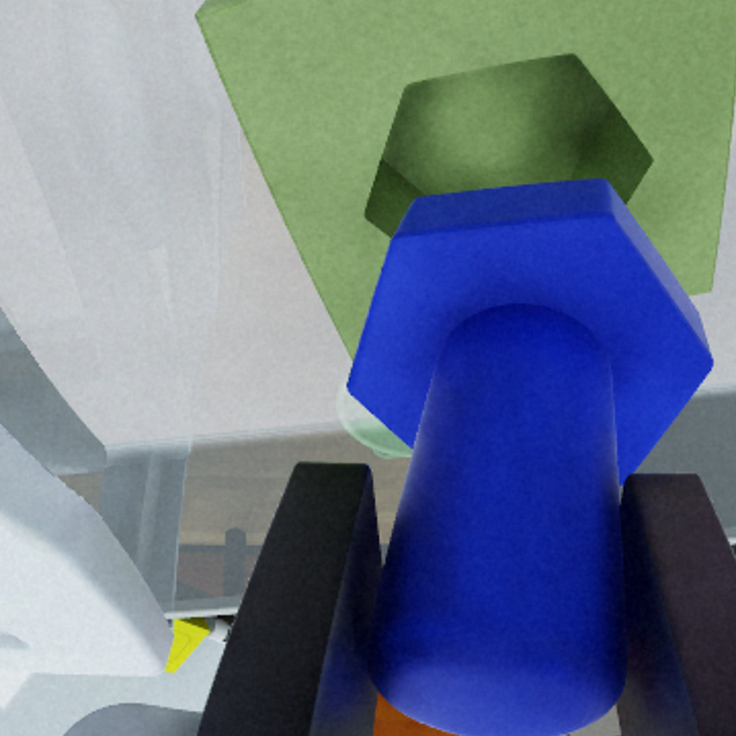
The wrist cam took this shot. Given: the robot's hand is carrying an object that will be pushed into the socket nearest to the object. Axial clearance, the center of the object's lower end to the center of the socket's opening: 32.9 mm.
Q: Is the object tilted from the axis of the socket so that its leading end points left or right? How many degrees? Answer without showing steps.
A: Right, 10°
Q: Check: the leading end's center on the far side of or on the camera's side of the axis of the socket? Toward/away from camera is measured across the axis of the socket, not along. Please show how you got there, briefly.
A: Leading end at (528, 324), socket at (509, 184)
Gap along the axis ≈ 32.9 mm
Pushed straight in, it lands at (497, 195)
Its miss has a component of 7.9 px away from the camera
Scale that way ≈ 4.44 px/mm
Offset = 7.9 / 4.44 = 1.8 mm
Final answer: Far side
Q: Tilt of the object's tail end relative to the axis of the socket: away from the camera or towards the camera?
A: Towards
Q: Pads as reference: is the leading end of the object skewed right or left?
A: Right
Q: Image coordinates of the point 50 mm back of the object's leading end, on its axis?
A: (497, 636)
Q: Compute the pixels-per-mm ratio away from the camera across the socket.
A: 4.5
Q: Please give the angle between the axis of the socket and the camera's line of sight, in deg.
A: 35°
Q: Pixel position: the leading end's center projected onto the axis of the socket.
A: (544, 312)
